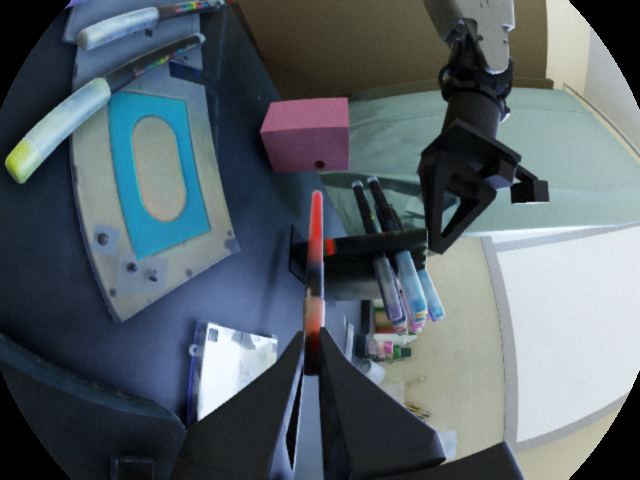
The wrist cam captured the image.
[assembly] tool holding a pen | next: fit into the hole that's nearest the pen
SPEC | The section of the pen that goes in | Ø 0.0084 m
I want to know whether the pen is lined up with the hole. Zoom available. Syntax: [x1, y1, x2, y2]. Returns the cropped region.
[270, 130, 380, 240]
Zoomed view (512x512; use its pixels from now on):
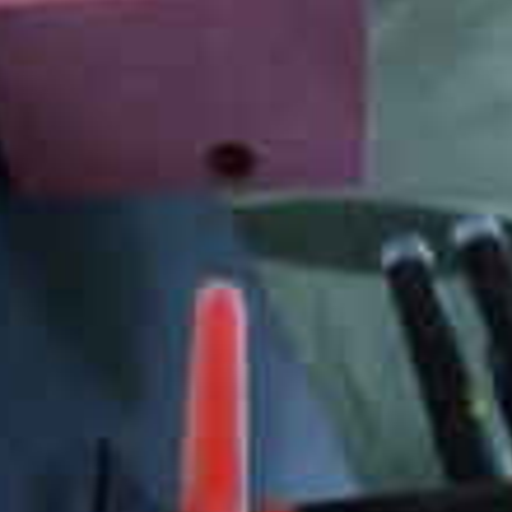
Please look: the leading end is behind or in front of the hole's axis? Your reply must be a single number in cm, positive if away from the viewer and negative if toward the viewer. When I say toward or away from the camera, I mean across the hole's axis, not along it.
-0.18
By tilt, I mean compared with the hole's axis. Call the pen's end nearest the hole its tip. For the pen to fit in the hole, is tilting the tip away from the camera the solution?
No
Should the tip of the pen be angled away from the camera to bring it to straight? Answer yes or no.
no
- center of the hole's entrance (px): [230, 161]
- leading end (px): [219, 293]
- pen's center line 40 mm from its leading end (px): [213, 470]
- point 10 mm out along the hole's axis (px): [227, 200]
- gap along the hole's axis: 3.25 cm
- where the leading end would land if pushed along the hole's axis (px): [229, 154]
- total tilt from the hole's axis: 14.5 degrees
